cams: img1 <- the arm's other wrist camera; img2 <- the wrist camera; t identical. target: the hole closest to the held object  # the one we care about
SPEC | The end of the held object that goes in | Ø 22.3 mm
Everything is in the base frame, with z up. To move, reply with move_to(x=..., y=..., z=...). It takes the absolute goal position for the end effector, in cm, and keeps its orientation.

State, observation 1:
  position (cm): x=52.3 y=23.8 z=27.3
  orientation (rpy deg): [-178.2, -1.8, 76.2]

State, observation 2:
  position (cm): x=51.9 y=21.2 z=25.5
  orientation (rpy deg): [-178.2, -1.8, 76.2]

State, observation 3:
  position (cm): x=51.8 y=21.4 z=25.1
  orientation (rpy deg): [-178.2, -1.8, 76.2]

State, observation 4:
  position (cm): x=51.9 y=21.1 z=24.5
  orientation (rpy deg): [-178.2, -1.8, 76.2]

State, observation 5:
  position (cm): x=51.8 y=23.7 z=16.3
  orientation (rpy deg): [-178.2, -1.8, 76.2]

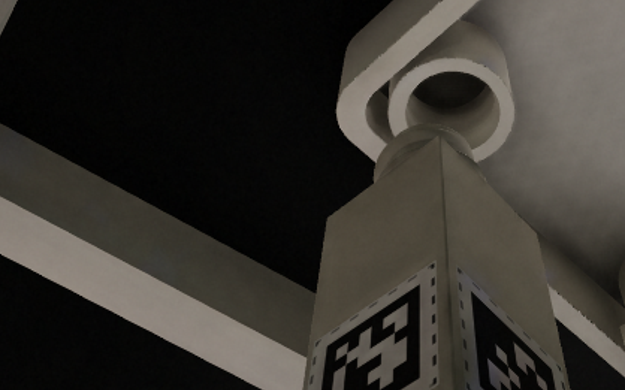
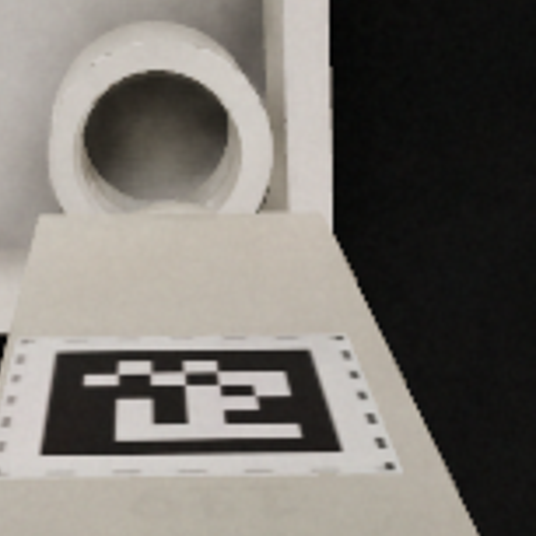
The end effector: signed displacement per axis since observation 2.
x=-0.1 y=2.5 z=-9.2
